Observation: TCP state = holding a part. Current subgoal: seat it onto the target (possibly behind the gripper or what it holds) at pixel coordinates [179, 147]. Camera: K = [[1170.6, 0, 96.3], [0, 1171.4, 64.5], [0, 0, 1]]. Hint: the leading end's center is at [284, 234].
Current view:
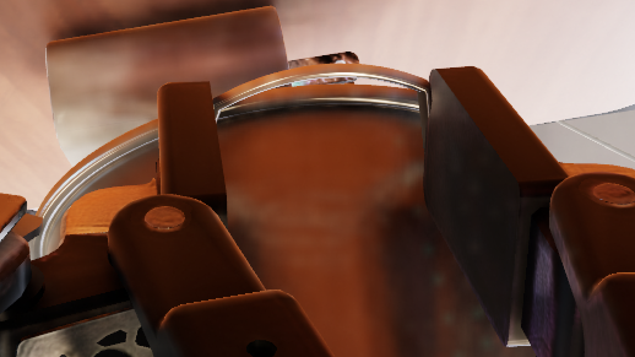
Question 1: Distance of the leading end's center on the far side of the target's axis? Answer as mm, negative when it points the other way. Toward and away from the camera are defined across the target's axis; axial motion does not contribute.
-16.4
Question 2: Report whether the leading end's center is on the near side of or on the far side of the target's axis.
Near side
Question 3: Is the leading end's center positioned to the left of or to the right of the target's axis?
Right
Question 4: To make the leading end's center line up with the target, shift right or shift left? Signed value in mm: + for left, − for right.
17.6
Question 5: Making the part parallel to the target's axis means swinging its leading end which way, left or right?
Left
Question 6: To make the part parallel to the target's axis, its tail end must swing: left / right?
Right
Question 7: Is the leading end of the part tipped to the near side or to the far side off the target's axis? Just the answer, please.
Far side
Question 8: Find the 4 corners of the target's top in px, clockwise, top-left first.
[56, 147], [296, 110], [290, 146], [76, 179]
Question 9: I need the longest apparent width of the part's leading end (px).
523 px
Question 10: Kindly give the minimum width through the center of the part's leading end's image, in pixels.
254 px
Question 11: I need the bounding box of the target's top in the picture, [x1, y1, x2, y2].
[56, 110, 296, 179]
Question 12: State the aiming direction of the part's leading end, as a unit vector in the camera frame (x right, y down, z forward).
[-0.04, -0.80, 0.60]
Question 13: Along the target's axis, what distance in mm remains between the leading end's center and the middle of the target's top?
23.9 mm
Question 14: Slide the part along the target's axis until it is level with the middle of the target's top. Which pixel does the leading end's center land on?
[262, 113]
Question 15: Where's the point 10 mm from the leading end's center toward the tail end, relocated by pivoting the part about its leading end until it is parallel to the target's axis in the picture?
[293, 287]
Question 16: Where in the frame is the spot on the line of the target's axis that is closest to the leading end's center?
[196, 260]
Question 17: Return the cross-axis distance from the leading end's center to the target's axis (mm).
24.0 mm
